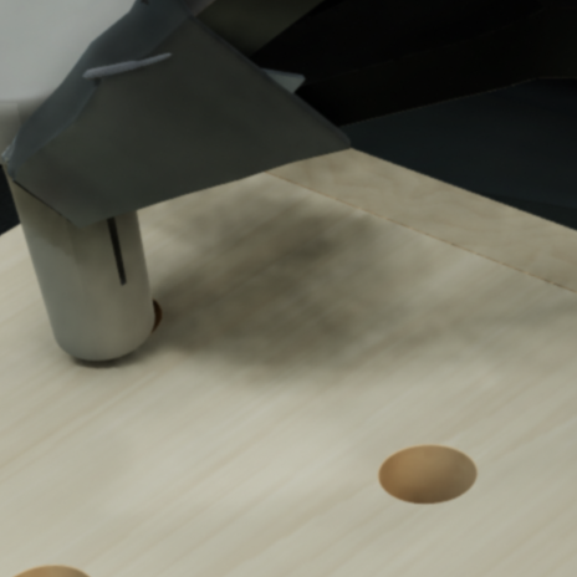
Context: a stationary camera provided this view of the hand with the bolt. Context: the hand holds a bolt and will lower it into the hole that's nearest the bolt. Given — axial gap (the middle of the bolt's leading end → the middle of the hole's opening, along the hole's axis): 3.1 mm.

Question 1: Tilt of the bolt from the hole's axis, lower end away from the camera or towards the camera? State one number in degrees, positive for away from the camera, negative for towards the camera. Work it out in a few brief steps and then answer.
If it were straight, the bolt would be seen about 57° from end-on
It's seen about 46° from end-on
Its back end leans 57 - 46 = 11° towards the camera, so its lower end points away from the camera
Answer: 11
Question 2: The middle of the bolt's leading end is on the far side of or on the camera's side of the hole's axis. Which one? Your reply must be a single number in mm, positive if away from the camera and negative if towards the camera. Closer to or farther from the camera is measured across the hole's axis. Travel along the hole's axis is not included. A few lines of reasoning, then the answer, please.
Lower end at [104, 324], hole at [106, 319]
Gap along the axis ≈ 3.1 mm
Pushed straight in, it lands at [106, 343]
Its miss has a component of 23.6 px towards the camera
Scale that way ≈ 3.9 px/mm
Offset = 23.6 / 3.9 = 6.1 mm
Answer: -6.1
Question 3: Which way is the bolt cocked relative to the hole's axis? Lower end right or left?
Right
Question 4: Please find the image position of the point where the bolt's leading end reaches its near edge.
[110, 361]
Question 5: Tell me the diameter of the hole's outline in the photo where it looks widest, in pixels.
109
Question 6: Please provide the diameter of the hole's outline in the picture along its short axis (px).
59
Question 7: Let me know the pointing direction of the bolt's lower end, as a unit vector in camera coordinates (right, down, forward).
[0.20, 0.69, 0.70]
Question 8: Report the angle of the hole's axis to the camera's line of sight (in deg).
57
